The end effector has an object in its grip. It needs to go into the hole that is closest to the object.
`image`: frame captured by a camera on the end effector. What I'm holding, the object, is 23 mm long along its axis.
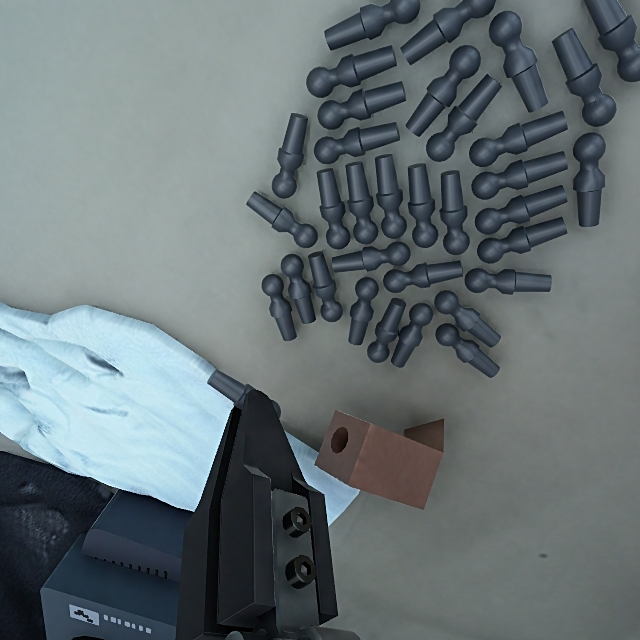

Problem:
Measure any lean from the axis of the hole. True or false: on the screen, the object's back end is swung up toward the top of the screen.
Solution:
True
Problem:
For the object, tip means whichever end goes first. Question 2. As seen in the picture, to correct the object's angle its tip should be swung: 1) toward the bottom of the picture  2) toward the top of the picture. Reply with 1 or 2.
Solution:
2
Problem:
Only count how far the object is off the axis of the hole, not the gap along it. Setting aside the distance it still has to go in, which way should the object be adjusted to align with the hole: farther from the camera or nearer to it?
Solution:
Nearer
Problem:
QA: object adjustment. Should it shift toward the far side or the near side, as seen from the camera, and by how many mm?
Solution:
Near side, 2 mm
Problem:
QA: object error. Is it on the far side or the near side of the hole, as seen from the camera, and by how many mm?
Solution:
Far side, 2 mm
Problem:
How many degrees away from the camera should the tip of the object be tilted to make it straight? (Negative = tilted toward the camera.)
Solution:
10°
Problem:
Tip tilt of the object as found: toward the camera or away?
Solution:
As found, the tip is tilted 10° toward the camera.
